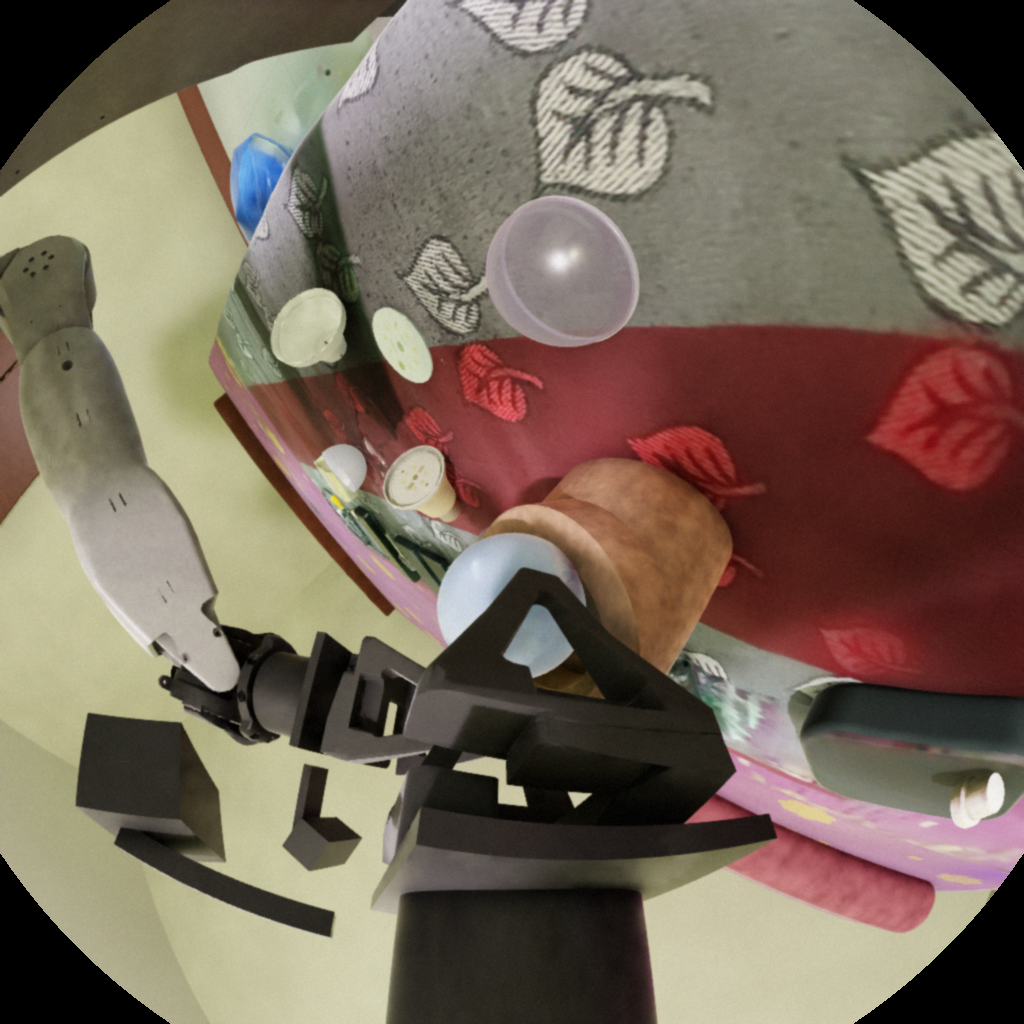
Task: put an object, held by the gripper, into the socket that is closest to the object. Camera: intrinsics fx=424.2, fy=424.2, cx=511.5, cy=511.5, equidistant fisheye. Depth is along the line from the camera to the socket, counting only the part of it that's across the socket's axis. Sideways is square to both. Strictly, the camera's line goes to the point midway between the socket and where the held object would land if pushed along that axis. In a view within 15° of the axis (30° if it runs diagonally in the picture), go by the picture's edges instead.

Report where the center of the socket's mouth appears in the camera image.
(539, 627)

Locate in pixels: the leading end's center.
(533, 600)

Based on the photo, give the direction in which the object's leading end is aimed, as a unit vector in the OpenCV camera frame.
[0.73, -0.08, 0.68]

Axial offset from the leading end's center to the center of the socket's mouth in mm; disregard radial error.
4.6 mm

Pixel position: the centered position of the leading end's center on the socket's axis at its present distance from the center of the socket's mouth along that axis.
(531, 629)

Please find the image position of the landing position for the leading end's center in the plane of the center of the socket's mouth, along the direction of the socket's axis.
(541, 597)

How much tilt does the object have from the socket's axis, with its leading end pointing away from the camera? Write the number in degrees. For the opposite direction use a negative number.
6

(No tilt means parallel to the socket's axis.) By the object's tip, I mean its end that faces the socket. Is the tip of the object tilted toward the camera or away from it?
away

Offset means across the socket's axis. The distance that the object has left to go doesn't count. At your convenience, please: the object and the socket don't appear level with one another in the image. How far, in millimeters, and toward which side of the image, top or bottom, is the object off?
Toward the top, 11.9 mm

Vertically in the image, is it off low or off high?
High

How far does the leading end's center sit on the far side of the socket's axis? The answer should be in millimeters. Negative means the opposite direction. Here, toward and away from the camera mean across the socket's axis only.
-8.6

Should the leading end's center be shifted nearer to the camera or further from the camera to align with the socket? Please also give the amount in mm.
8.6 mm further

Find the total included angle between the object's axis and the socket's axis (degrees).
6
